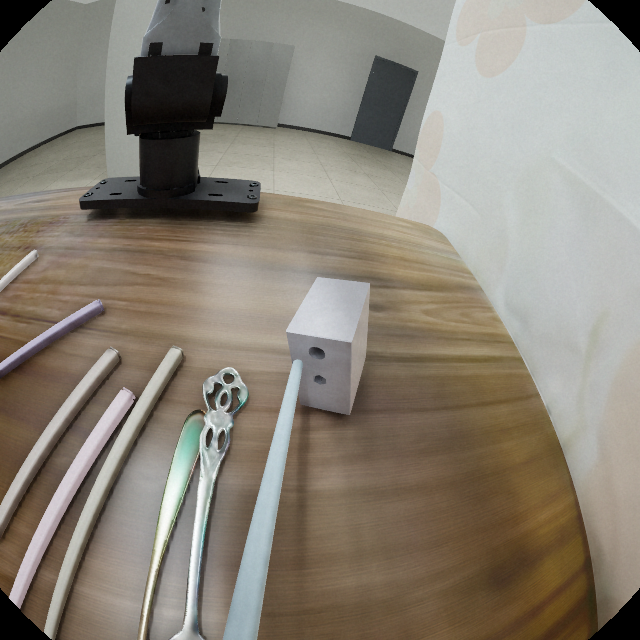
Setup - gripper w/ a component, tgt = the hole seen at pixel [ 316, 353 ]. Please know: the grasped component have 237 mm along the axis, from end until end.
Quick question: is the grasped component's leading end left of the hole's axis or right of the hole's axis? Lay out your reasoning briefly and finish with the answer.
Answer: Leading end at (298, 362), hole at (316, 353)
Gap along the axis ≈ 4.6 mm
Pushed straight in, it lands at (302, 354)
Its miss has a component of 12.9 px left
Scale that way ≈ 2.41 px/mm
Offset = 12.9 / 2.41 = 5.4 mm
Answer: left

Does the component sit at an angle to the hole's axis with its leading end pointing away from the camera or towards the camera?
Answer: away

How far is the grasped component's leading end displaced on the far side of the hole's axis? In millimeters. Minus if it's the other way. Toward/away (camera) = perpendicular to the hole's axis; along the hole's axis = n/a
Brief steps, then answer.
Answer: Leading end at (298, 362), hole at (316, 353)
Gap along the axis ≈ 4.6 mm
Pushed straight in, it lands at (302, 354)
Its miss has a component of 7.4 px away from the camera
Scale that way ≈ 1.53 px/mm
Offset = 7.4 / 1.53 = 4.8 mm
Answer: 4.8

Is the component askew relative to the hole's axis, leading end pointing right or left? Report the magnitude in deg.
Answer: 8° left
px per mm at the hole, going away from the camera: 1.6
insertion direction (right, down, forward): [0.29, -0.62, 0.72]
